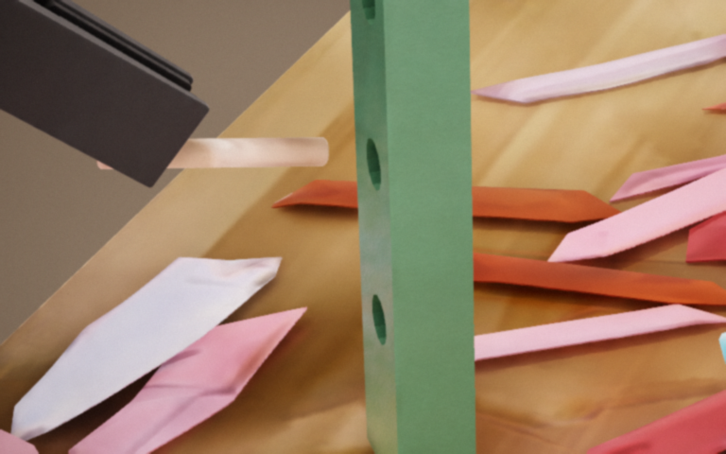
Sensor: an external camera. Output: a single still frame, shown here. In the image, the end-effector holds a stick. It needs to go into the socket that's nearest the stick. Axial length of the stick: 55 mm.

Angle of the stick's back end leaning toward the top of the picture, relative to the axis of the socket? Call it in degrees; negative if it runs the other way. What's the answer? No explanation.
8

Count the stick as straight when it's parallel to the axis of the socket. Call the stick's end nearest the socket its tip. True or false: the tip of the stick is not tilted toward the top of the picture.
True

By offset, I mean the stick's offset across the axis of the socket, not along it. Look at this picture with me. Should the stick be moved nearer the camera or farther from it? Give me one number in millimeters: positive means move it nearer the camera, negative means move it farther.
-2.8 mm

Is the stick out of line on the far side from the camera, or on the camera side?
On the camera side, 2.8 mm.

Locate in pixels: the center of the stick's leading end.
(325,151)

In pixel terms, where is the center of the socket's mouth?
(373,164)

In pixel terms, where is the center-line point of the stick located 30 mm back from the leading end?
(202,153)

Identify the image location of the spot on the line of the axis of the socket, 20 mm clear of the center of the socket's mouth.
(293,176)

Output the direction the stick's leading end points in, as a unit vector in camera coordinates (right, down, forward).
[0.96, -0.02, 0.27]

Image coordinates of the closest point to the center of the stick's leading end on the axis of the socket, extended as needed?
(326,171)

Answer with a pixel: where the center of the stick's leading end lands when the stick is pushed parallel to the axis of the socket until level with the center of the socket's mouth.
(373,144)

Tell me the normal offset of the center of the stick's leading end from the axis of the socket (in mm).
5.5 mm
